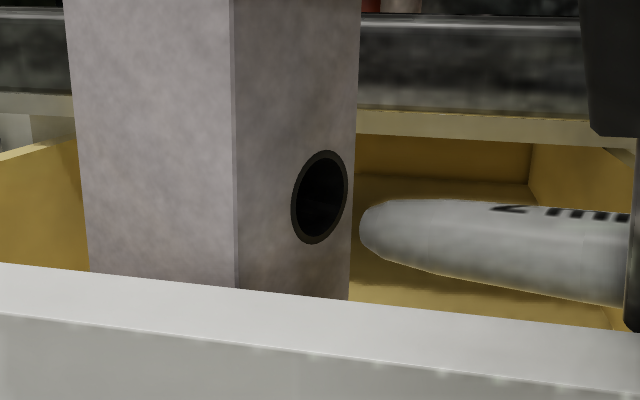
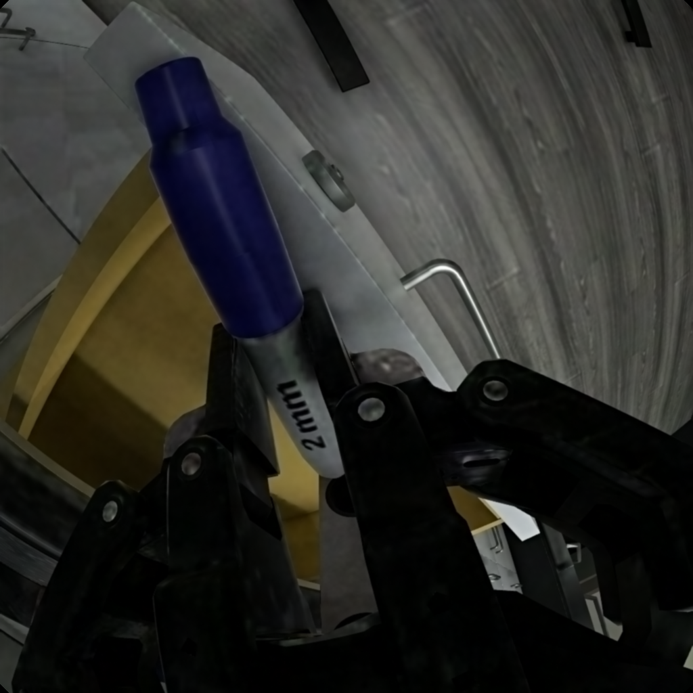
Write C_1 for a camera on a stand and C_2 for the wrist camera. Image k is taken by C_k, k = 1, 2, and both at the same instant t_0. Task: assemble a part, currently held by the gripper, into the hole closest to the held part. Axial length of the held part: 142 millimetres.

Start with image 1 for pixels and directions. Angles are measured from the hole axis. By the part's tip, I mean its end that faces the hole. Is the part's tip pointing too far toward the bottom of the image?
Yes
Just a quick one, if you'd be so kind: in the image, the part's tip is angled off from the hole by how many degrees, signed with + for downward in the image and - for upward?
+6°
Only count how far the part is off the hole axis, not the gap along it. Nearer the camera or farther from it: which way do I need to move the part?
Nearer the camera.
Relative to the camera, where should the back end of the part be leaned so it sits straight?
Away from the camera
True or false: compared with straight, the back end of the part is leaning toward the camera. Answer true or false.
true
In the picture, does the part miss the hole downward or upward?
It misses downward in the picture.
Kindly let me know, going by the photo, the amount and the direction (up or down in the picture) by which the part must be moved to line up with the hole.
Up, 4 mm
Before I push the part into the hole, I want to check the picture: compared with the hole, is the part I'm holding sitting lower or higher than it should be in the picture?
lower
